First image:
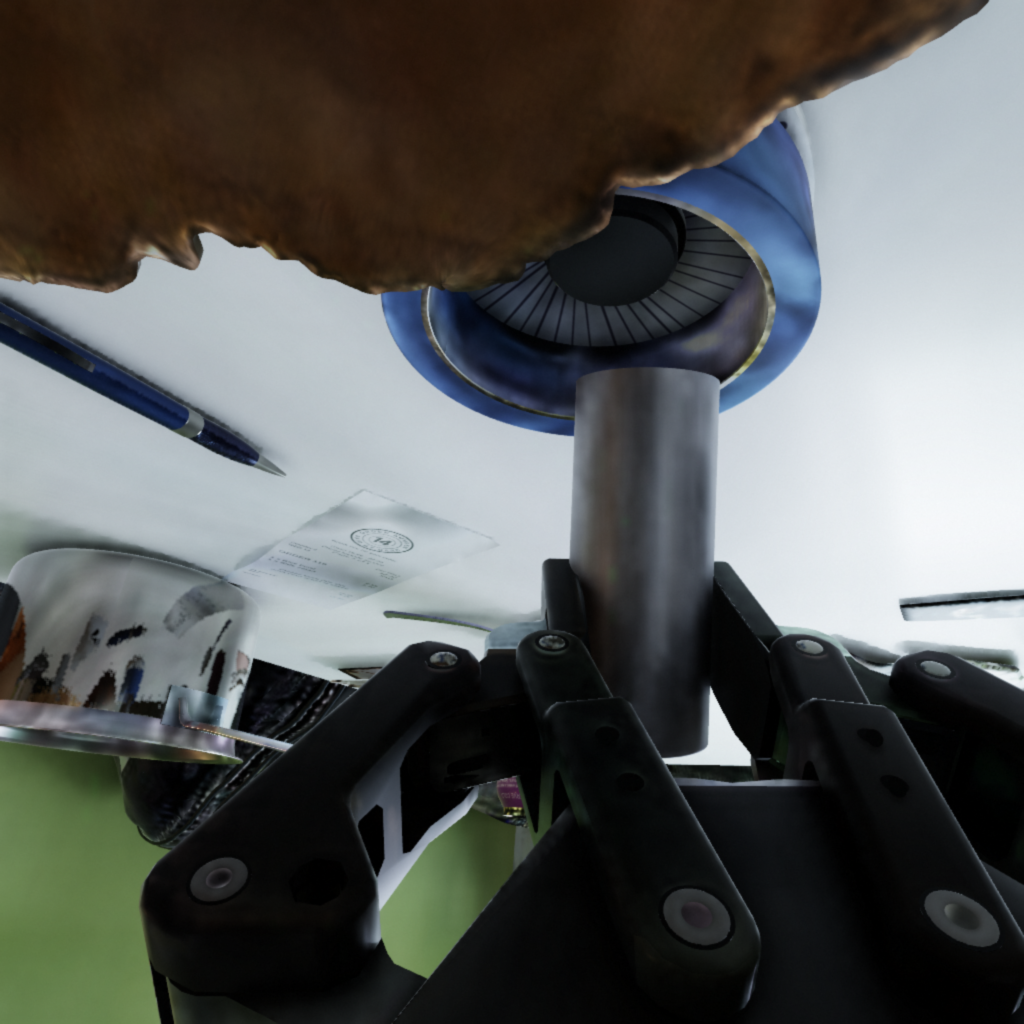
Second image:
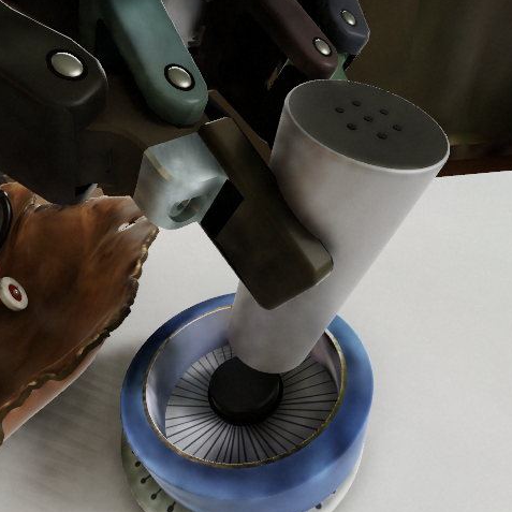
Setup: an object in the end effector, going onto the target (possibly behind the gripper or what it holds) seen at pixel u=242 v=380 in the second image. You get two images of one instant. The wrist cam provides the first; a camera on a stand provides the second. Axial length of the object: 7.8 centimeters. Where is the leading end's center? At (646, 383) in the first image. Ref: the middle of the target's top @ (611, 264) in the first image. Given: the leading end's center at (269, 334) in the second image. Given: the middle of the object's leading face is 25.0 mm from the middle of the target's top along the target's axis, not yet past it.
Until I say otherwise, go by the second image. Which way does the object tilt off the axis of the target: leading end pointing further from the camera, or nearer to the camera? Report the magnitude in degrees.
16° further
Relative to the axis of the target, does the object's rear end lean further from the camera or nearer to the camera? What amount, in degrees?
16° nearer
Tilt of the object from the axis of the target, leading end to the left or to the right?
Left
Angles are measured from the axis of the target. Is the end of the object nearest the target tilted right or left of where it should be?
left
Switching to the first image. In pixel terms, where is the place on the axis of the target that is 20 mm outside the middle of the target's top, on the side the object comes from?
(608, 335)
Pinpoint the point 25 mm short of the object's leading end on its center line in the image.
(642, 495)
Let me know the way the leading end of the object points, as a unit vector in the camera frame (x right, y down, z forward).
[0.04, -1.00, 0.03]
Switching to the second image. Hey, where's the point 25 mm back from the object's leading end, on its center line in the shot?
(287, 293)
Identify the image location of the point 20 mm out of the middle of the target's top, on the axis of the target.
(235, 348)
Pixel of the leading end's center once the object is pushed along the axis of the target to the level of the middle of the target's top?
(274, 375)
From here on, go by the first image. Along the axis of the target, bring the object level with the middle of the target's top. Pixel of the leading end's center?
(647, 296)
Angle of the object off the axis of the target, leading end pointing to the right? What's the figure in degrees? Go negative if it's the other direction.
1
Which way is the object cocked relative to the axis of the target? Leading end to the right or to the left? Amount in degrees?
1° right
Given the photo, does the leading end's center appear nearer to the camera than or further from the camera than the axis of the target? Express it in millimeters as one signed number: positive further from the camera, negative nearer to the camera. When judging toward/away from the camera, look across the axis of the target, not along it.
10.7
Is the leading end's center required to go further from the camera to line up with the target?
No
